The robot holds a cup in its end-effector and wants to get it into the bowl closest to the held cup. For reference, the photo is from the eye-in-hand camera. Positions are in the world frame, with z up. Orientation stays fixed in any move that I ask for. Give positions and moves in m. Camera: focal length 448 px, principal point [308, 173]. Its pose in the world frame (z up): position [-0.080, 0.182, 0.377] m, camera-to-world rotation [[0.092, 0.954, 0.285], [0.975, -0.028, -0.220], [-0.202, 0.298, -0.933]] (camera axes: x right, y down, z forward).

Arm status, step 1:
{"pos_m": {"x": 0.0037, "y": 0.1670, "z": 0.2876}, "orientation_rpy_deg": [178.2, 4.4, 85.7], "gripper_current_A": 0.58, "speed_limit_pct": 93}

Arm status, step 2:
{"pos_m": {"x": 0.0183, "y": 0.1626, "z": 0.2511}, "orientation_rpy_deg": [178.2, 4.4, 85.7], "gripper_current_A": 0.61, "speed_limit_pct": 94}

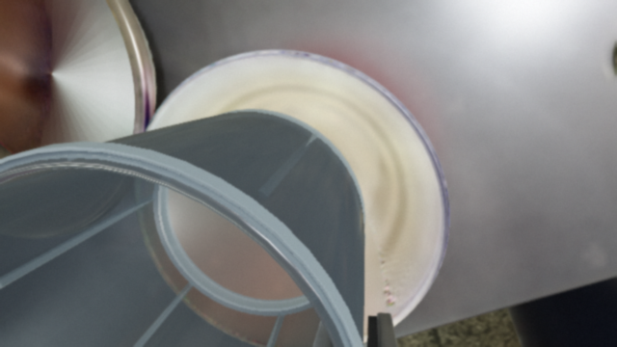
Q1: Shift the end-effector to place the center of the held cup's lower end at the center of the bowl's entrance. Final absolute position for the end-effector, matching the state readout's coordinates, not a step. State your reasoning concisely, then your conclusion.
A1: Now at {"x": 0.0183, "y": 0.1626, "z": 0.2511}
Move by {"x": 0.0068, "y": 0.0100, "z": -0.0091}
x: 0.0183 + 0.0068 = 0.0251
y: 0.1626 + 0.0100 = 0.1726
z: 0.2511 - 0.0091 = 0.2420
=> {"x": 0.0251, "y": 0.1726, "z": 0.2420}

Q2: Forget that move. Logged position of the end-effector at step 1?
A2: {"x": 0.0037, "y": 0.1670, "z": 0.2876}

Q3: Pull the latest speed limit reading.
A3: 94%
